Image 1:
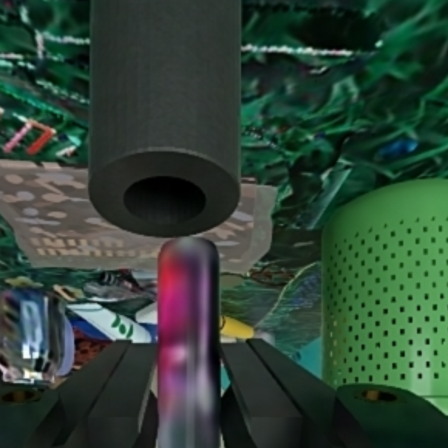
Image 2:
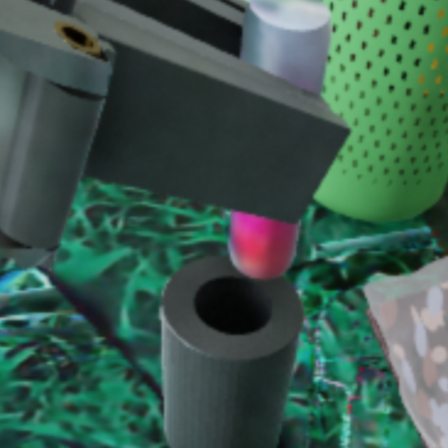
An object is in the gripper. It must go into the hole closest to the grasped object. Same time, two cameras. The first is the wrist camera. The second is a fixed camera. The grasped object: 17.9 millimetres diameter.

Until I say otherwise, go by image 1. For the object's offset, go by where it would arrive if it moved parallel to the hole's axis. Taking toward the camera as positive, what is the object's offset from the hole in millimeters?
-9.4 mm
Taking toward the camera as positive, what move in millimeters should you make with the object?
9.4 mm
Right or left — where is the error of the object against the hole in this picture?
Right
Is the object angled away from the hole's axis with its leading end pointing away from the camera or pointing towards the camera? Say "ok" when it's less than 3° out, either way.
ok
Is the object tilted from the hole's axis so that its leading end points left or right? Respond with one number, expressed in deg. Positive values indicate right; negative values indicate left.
0
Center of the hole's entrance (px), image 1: (164, 202)
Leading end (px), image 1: (188, 249)
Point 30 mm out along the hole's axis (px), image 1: (164, 315)
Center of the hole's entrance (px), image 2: (233, 305)
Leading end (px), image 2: (260, 258)
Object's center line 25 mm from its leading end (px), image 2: (270, 171)
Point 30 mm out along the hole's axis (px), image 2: (242, 207)
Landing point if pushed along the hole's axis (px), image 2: (257, 283)
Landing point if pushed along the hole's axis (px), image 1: (188, 221)
